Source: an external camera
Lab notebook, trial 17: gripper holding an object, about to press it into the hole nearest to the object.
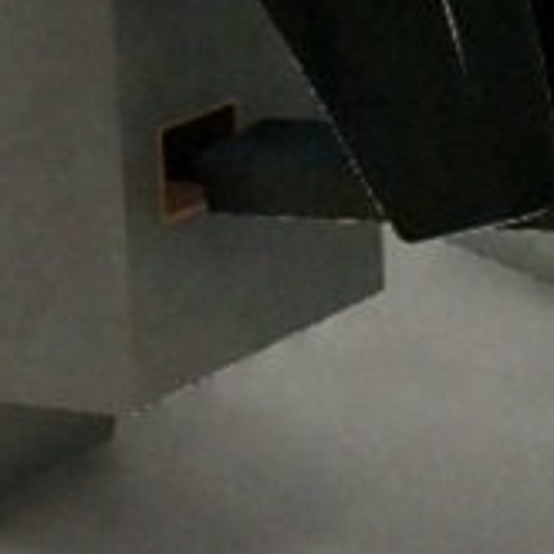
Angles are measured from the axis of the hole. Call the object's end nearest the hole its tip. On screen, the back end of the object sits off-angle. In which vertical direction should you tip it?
Down

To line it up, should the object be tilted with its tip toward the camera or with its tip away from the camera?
Tilt it 16° with its tip toward the camera.

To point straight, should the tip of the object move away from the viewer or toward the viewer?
toward

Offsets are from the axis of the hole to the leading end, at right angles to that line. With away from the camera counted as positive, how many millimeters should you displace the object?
2.2 mm

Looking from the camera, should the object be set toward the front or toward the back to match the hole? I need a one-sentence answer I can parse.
It should be set toward the back.

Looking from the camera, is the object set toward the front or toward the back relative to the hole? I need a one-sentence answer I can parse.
It is set toward the front.

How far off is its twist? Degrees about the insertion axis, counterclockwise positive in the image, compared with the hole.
+11

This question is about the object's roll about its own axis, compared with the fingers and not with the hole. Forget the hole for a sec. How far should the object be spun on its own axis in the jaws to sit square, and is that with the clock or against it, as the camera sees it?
11 degrees with the clock

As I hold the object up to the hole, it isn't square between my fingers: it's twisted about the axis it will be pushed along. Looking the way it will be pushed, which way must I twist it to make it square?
Clockwise

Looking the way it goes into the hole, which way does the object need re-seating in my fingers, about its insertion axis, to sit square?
Clockwise
